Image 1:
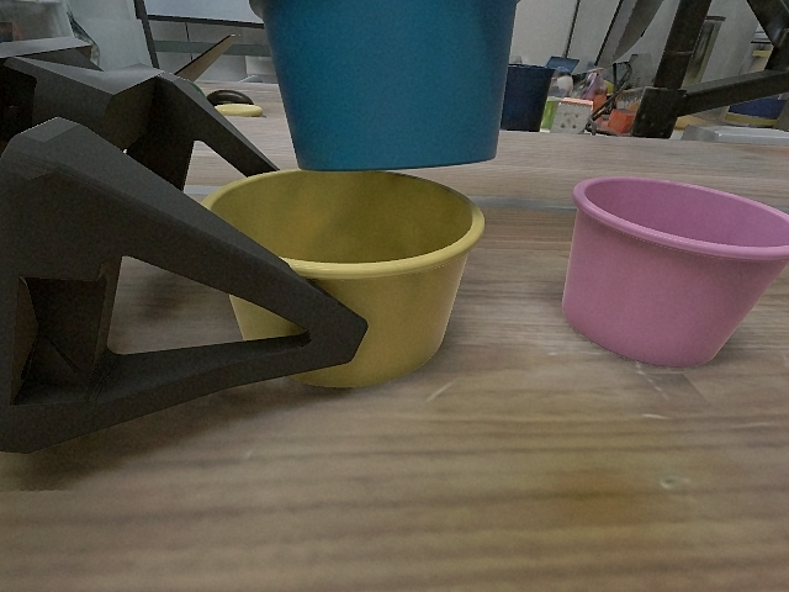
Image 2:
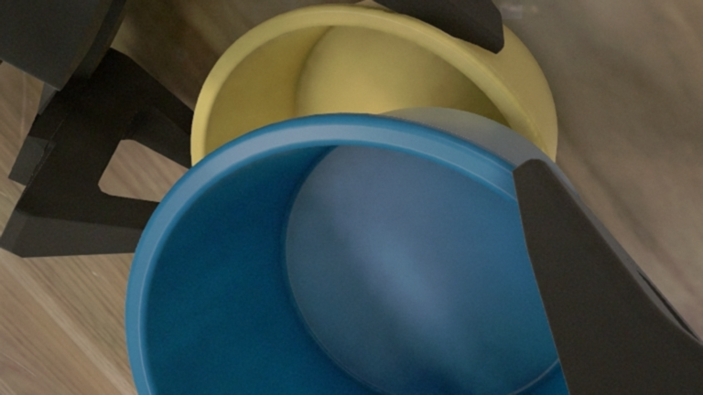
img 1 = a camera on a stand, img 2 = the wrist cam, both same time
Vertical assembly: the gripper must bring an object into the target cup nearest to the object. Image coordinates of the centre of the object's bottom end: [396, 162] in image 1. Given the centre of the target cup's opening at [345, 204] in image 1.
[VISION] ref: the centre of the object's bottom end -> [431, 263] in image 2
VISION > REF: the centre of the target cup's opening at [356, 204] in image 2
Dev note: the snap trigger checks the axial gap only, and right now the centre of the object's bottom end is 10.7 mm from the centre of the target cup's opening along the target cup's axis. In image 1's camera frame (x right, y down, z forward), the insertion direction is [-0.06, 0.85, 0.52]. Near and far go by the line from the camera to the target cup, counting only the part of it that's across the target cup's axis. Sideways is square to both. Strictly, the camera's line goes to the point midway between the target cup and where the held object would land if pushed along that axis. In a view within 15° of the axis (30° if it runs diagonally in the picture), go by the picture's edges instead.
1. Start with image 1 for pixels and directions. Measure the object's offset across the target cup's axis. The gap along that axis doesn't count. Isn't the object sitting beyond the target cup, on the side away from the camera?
Yes
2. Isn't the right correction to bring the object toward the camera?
Yes
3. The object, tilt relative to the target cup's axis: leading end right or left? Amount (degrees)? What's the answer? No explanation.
Right, 5.8°
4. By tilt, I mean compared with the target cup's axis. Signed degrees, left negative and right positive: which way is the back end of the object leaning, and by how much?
-5.8°
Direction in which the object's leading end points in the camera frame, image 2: [0.32, -0.30, 0.90]
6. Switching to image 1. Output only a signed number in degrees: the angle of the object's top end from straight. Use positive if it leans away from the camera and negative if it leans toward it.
11.0
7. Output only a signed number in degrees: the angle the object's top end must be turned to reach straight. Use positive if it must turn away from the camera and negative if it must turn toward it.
-11.0
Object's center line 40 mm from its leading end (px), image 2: [376, 360]
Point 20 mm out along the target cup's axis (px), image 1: [344, 140]
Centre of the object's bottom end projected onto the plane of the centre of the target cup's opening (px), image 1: [394, 192]
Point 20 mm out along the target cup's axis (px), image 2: [318, 250]
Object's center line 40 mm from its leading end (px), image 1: [390, 28]
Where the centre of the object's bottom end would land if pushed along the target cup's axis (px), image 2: [446, 236]
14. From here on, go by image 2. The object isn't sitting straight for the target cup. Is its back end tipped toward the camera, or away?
Toward
